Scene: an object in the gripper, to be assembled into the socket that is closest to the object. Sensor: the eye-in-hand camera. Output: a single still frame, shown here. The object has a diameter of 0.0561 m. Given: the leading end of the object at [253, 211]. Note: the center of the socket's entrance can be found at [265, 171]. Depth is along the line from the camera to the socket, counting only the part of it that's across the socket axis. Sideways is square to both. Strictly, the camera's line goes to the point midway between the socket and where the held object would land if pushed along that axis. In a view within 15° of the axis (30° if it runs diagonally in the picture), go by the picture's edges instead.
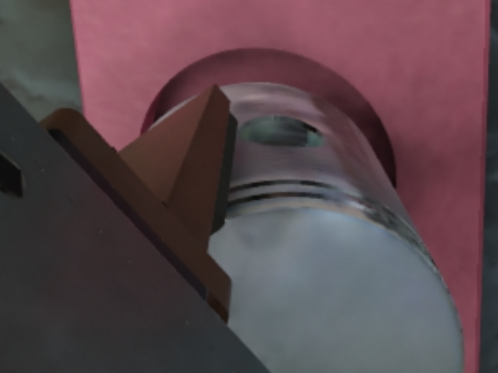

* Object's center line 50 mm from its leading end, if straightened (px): [184, 361]
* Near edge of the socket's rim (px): [316, 61]
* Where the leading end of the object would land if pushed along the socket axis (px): [263, 189]
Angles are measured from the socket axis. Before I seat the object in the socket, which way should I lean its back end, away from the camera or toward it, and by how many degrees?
Away from the camera, by 12 degrees.
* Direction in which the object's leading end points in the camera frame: [-0.17, -0.27, 0.95]
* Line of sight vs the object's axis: 24°
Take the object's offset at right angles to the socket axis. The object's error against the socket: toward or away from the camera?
Away
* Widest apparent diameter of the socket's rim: 263 px
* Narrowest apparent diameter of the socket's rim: 230 px
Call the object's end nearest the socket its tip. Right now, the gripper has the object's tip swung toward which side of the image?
Left
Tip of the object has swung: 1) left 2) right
1
